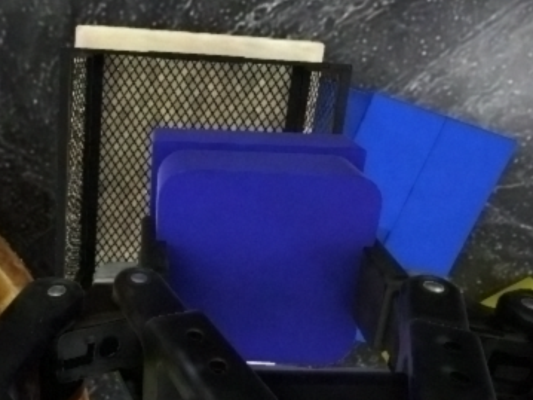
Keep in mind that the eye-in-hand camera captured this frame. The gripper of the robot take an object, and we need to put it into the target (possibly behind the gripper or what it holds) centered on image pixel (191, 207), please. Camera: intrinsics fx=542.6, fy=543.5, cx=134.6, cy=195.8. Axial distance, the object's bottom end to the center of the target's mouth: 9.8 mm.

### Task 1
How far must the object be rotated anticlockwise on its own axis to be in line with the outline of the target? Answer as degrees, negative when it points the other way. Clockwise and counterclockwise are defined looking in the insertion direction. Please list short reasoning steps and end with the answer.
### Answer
Across its leading end, its midline runs from (148, 216) to (332, 224)
Matched to the target, that would run from (149, 214) to (332, 226)
So it's rolled about 1° anticlockwise
Answer: -1
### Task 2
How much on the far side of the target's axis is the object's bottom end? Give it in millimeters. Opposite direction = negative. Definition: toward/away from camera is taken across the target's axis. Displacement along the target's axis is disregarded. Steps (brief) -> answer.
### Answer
Leading end at (240, 220), target at (191, 207)
Gap along the axis ≈ 9.8 mm
Pushed straight in, it lands at (237, 212)
Its miss has a component of 15.6 px further from the camera
Scale that way ≈ 2.62 px/mm
Offset = 15.6 / 2.62 = 6.0 mm
Answer: 6.0
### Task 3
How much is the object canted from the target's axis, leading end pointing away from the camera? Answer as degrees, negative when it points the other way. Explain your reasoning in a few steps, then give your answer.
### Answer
Leading end at (240, 220)
30 mm back along its center line: (255, 259)
If it were straight, that would be at (252, 250)
The difference has a component of 9.9 px further from the camera
At about 3.18 px/mm, that's 9.9 / 3.18 = 3.1 mm
Its rear end leans asin(3.1 / 30) = 6° that way, so its leading end points nearer to the camera
Answer: -6
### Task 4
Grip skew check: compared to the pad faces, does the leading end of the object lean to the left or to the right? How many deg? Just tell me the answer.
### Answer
0°
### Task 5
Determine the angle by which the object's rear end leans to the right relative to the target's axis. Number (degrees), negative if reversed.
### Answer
1
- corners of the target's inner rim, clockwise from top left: (69, 51), (343, 68), (300, 347), (61, 326)
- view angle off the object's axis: 24°
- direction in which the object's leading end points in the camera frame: [0.03, -0.35, 0.94]
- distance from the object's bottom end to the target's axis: 17.0 mm
